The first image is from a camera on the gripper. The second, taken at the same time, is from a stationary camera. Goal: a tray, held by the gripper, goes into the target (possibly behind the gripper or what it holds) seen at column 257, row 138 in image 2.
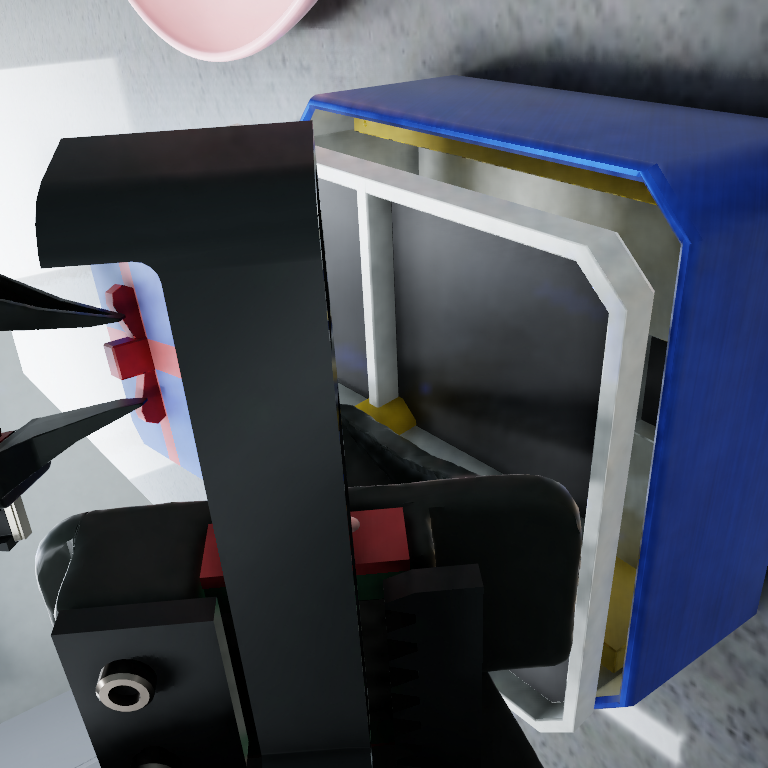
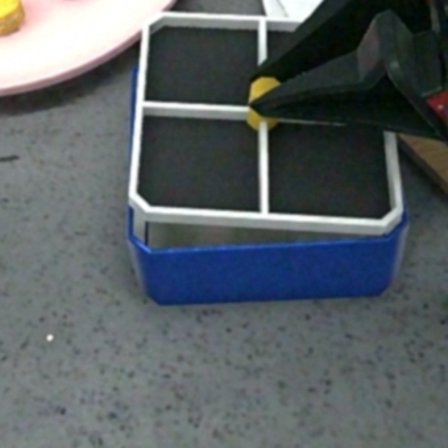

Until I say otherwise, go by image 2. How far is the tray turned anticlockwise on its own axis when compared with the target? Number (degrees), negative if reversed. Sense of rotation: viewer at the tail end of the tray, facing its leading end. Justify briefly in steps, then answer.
Across its leading end, its midline runs from (136, 116) to (387, 128)
Matched to the target, that would run from (136, 121) to (387, 123)
So it's rolled about 3° clockwise
Answer: -3

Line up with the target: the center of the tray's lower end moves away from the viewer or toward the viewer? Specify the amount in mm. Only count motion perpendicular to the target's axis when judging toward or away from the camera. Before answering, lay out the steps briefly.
Image 2: leading end at (261, 122), target at (257, 138)
Image 1: leading end at (404, 413), target at (441, 391)
Let g be the gap along the axis, d the offset away from image 2's camera, and s the offset to the right in image 2
s ≈ 1.8 mm
In image 2 it looks 6.9 mm out along the axis: 0.63 g + 0.77 d = 6.9
In image 1 it looks 9.2 mm out along the axis: 0.83 g - 0.34 d - 0.45 s = 9.2
Solving: g = 11.8 mm, d = -0.7 mm
Answer: 0.7 mm away

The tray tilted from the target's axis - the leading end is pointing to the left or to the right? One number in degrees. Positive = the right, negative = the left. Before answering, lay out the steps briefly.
Leading end at (261, 122)
20 mm back along its center line: (266, 93)
If it were straight, that would be at (260, 91)
The difference has a component of 6.1 px to the right
At about 2.4 px/mm, that's 6.1 / 2.4 = 2.5 mm
Its tail end leans asin(2.5 / 20) = 7° that way, so its leading end points to the left
Answer: -7

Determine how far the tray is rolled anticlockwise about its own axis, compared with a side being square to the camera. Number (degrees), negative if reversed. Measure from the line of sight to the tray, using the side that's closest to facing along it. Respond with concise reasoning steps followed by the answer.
Across its leading end, its midline runs from (136, 116) to (387, 128)
Square to the camera, that would run from (139, 100) to (388, 144)
So it's rolled about 9° anticlockwise
Answer: 9

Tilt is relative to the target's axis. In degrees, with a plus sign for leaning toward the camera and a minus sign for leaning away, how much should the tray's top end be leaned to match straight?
-3°

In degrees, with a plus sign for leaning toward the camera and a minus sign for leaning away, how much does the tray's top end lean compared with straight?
+3°
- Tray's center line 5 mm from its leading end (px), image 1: (388, 423)
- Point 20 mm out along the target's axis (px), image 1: (369, 419)
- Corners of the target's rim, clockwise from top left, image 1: (293, 101), (689, 189), (614, 729), (323, 486)
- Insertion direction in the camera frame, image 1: [0.81, -0.30, 0.51]
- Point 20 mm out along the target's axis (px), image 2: (256, 109)
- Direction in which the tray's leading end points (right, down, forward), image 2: [0.03, 0.54, 0.84]
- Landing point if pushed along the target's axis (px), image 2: (261, 139)
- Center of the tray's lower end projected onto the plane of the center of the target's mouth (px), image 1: (446, 396)

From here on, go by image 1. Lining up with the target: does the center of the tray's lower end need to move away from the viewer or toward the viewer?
Away

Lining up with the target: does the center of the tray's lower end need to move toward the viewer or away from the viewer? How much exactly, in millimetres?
1.0 mm away

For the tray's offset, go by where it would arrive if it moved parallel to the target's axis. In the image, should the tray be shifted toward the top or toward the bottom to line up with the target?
Toward the top

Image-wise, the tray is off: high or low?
Low
